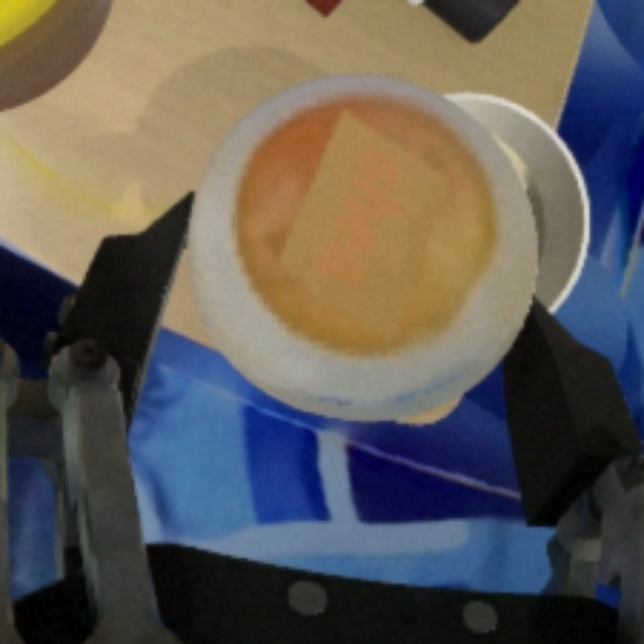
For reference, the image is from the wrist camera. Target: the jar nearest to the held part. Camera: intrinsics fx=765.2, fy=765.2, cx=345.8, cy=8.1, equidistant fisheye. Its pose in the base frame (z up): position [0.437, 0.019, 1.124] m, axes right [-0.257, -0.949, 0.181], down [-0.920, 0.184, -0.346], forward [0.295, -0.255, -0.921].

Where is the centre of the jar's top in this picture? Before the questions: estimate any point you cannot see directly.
(475, 218)
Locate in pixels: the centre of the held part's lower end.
(355, 253)
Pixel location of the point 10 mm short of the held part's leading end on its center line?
(367, 244)
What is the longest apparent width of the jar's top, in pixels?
254
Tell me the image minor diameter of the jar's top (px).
240
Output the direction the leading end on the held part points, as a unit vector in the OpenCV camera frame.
[-0.22, 0.46, 0.86]
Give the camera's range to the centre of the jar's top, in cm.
18.4 cm
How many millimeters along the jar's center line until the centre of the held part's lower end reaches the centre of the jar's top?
14.6 mm
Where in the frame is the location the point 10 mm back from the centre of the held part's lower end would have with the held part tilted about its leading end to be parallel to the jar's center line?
(365, 250)
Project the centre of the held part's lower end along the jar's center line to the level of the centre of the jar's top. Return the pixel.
(342, 255)
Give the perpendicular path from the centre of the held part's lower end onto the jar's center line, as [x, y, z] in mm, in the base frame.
[0.0, -32.8, 0.0]
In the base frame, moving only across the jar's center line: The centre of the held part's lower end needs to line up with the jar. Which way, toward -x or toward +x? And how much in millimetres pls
0.0 mm
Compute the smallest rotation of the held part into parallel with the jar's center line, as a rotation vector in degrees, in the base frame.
[-4, -6, 0]
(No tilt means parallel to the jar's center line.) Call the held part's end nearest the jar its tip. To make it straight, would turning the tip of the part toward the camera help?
No
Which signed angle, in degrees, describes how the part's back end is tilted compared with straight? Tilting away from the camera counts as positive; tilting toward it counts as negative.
+4°
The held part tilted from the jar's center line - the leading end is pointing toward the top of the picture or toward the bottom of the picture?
down
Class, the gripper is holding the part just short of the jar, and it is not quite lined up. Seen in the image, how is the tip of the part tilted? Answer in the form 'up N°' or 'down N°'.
down 7°
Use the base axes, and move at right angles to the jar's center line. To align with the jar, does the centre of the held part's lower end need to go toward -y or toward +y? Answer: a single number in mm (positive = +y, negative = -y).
-32.8
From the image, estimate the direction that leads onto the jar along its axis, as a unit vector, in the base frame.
[0.00, 0.00, -1.00]
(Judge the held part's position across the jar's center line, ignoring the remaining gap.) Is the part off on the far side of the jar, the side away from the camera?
No
